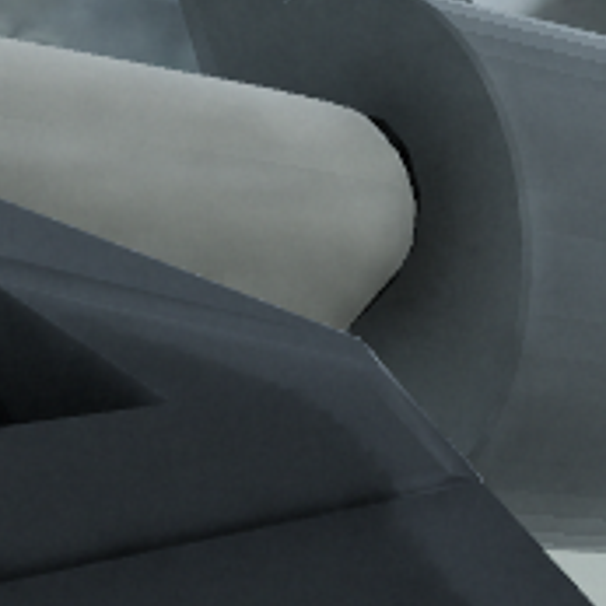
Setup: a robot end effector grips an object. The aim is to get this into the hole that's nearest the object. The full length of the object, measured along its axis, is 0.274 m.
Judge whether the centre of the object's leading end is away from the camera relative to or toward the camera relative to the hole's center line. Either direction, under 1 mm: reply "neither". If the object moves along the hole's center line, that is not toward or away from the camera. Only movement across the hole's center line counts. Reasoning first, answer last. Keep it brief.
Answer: Leading end at [362, 245], hole at [327, 238]
Gap along the axis ≈ 2.0 mm
Pushed straight in, it lands at [379, 247]
Its miss has a component of 53.0 px toward the camera
Scale that way ≈ 7.28 px/mm
Offset = 53.0 / 7.28 = 7.3 mm
=> Toward
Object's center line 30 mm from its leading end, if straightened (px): [89, 202]
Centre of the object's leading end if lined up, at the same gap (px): [310, 236]
